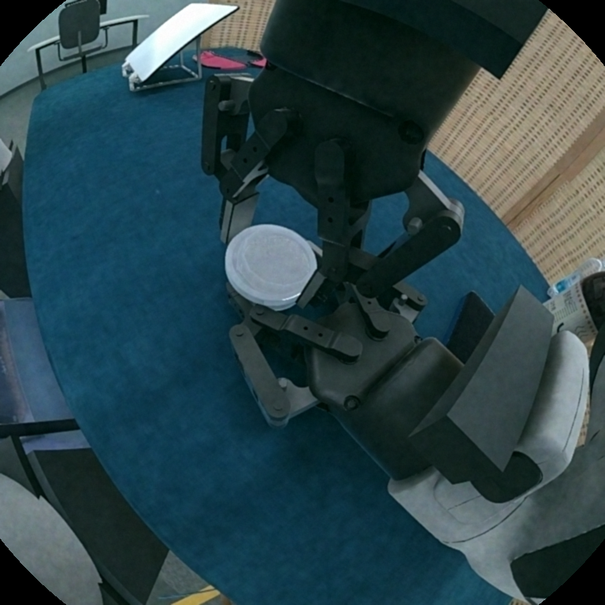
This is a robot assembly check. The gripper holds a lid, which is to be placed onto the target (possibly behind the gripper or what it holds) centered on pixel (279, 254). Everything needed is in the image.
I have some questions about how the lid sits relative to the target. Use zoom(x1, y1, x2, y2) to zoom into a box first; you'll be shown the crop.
zoom(170, 180, 350, 360)
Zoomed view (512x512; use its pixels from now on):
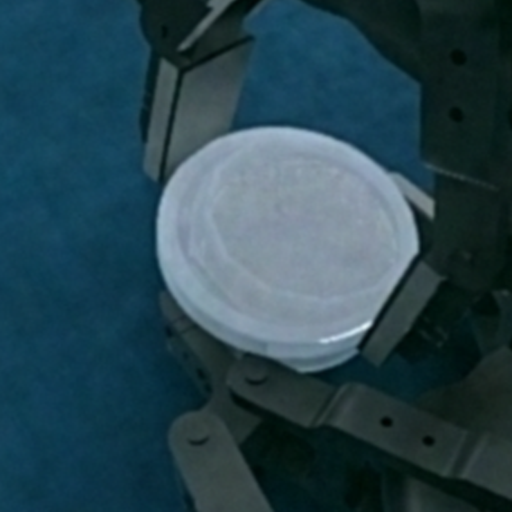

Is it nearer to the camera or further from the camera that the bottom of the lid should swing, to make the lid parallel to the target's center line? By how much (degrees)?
Nearer, 1.4°

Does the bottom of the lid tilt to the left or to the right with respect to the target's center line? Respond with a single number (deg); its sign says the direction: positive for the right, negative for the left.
0.4

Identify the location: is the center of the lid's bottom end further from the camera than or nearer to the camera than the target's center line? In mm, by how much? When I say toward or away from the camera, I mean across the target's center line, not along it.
Nearer, 14.1 mm
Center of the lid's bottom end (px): [286, 241]
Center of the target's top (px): [311, 211]
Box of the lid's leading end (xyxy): [157, 145, 408, 358]
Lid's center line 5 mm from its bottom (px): [289, 230]
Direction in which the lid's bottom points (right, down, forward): [-0.26, 0.42, 0.87]
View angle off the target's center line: 38.8°

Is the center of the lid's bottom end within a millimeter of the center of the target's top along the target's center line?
No
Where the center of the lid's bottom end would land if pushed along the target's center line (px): [283, 250]
